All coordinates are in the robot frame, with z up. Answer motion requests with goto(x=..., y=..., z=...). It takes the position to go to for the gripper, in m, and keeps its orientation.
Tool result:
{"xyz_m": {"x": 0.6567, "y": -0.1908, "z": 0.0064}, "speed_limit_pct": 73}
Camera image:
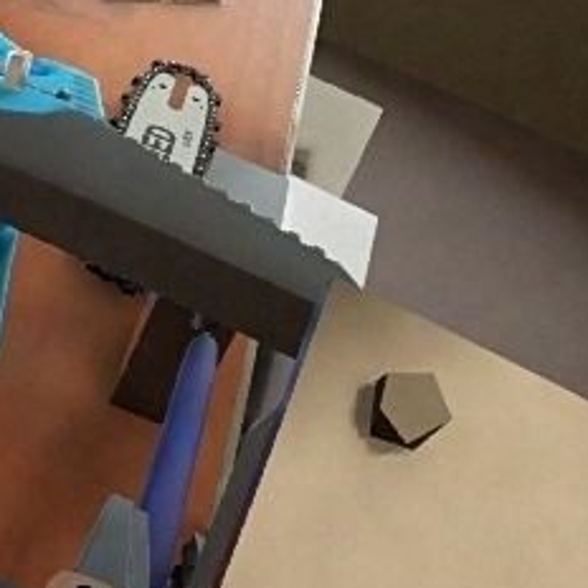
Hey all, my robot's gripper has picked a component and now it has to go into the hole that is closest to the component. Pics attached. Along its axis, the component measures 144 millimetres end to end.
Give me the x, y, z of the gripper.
{"x": 0.6567, "y": -0.1908, "z": 0.0064}
